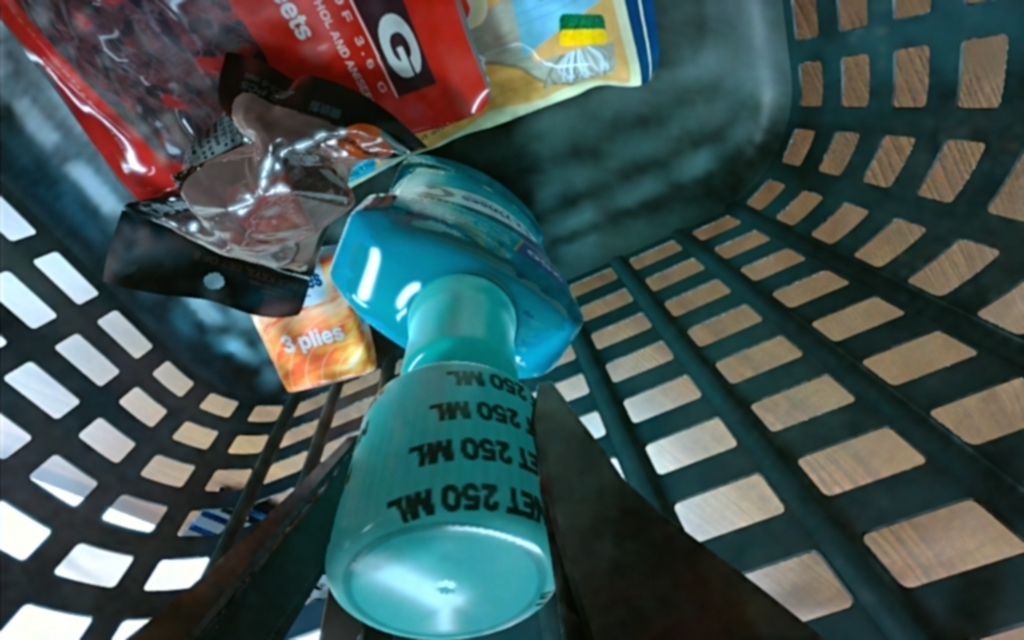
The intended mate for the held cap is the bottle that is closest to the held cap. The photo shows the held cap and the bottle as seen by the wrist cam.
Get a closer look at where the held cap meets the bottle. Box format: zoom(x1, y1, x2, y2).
zoom(300, 240, 700, 640)
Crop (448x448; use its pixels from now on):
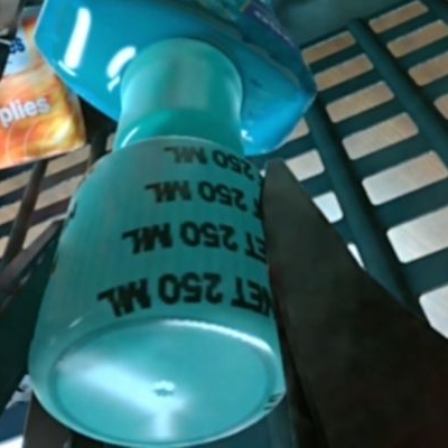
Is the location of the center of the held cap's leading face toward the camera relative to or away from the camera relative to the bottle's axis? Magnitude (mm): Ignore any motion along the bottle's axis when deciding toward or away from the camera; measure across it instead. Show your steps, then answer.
Leading end at [175, 213], bottle at [178, 170]
Gap along the axis ≈ 8.1 mm
Pushed straight on, it lands at [177, 182]
Its miss has a component of 11.7 px away from the camera
Scale that way ≈ 4.46 px/mm
Offset = 11.7 / 4.46 = 2.6 mm
Answer: away, 2.6 mm
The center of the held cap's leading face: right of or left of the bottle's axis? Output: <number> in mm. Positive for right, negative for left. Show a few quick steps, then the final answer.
Leading end at [175, 213], bottle at [178, 170]
Gap along the axis ≈ 8.1 mm
Pushed straight on, it lands at [177, 182]
Its miss has a component of 1.2 px left
Scale that way ≈ 5.58 px/mm
Offset = 1.2 / 5.58 = 0.2 mm
Answer: -0.2
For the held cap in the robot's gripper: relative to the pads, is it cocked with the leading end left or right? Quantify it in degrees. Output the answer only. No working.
right, 1°
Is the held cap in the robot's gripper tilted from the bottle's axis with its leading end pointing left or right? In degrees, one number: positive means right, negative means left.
1
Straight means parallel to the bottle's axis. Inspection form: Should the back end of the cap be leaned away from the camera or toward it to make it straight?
The back end should be leaned 2° toward the camera.
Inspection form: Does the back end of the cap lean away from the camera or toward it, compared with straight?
The back end leans 2° away from the camera.
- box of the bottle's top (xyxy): [110, 112, 245, 222]
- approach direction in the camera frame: [-0.08, -0.46, 0.88]
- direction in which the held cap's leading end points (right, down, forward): [-0.06, -0.49, 0.87]
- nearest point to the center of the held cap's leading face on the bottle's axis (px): [177, 201]
